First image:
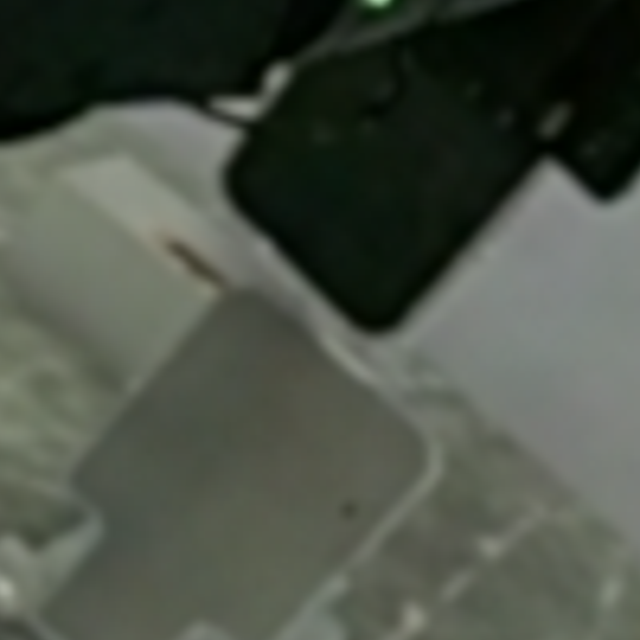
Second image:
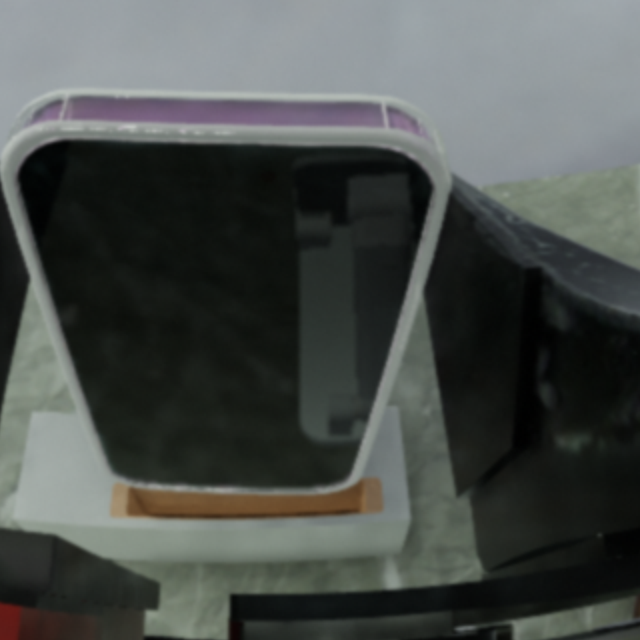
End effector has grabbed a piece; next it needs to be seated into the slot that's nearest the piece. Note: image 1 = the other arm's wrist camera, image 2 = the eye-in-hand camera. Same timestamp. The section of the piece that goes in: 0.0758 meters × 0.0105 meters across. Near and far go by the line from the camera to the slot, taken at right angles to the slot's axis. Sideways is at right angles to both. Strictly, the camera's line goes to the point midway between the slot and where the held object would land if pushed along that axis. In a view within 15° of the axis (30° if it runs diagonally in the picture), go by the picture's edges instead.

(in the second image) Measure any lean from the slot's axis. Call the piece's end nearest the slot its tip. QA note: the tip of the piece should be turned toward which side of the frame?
Right

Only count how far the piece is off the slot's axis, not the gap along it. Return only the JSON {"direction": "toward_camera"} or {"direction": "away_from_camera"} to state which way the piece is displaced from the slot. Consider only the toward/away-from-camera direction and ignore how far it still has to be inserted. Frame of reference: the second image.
{"direction": "away_from_camera"}

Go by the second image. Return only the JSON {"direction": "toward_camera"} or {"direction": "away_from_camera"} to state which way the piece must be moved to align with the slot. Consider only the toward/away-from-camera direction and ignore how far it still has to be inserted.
{"direction": "toward_camera"}

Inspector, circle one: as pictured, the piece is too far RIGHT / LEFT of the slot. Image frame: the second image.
Left

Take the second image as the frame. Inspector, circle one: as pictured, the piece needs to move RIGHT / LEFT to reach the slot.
Right

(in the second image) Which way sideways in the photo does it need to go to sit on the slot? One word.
right
